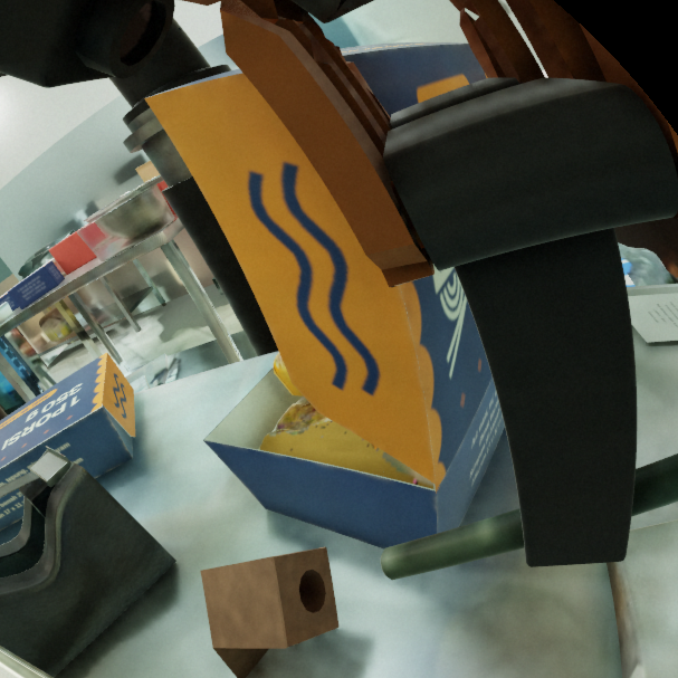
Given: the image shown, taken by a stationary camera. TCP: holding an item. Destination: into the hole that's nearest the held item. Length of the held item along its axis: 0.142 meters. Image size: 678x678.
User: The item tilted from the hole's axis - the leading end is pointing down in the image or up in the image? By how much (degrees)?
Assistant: down, 3 degrees

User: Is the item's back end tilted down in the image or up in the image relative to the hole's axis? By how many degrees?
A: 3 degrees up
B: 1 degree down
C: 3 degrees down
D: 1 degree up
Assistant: A

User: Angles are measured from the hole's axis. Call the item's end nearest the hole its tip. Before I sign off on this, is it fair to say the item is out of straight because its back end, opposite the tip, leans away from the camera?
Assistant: No

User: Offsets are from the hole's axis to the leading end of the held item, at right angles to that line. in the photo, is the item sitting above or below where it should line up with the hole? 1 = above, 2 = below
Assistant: 1

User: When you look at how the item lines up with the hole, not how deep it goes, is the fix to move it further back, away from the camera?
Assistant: Yes

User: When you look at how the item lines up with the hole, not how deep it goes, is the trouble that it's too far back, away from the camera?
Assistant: No

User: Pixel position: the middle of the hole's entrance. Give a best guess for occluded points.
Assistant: (312, 591)

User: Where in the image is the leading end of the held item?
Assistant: (387, 564)

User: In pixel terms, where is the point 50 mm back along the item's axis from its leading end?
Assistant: (576, 511)

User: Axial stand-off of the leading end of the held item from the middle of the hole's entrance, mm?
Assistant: 29.6 mm

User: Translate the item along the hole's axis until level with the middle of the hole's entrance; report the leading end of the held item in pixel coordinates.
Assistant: (299, 578)

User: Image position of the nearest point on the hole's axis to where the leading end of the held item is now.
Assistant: (399, 579)
